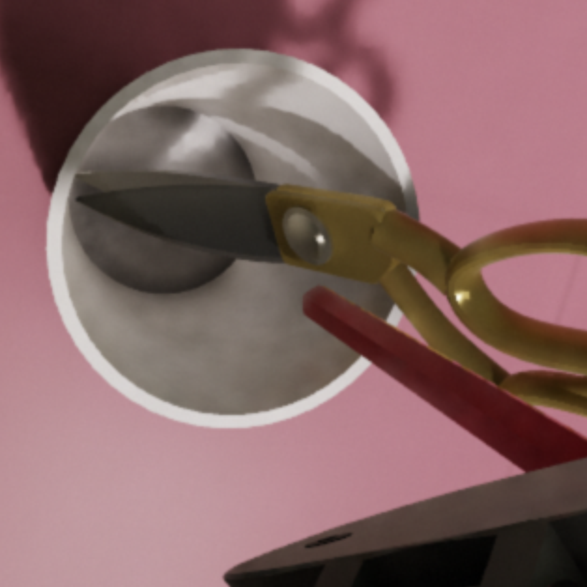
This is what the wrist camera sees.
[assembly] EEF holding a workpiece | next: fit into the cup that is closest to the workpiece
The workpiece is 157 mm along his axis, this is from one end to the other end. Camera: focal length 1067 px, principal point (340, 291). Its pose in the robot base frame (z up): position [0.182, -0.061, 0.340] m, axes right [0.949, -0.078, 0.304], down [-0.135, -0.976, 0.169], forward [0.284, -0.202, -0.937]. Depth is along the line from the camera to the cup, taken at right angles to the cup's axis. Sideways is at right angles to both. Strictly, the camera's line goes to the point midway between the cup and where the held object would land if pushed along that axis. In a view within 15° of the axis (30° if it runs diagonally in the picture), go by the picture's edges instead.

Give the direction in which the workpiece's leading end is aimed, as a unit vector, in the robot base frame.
[0.02, -0.01, -1.00]
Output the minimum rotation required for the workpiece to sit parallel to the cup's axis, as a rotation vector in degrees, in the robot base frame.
[1, 1, 0]
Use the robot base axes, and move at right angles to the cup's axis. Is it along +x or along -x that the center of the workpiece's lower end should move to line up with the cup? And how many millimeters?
-x, 15.8 mm
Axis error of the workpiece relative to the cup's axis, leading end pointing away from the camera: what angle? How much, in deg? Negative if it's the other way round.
1
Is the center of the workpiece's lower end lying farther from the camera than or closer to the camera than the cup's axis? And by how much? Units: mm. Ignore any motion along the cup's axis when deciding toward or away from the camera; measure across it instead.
farther, 21.9 mm
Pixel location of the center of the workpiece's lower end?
(319, 303)
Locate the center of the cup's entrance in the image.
(243, 243)
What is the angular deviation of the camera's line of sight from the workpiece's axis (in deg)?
19°
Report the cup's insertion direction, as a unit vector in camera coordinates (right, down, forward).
[-0.30, -0.17, 0.94]
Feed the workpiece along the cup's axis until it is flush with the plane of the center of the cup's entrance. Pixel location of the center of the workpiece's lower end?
(318, 302)
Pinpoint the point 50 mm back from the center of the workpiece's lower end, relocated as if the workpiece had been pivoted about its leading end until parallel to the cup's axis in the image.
(398, 353)
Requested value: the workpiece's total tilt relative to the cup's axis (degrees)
1°
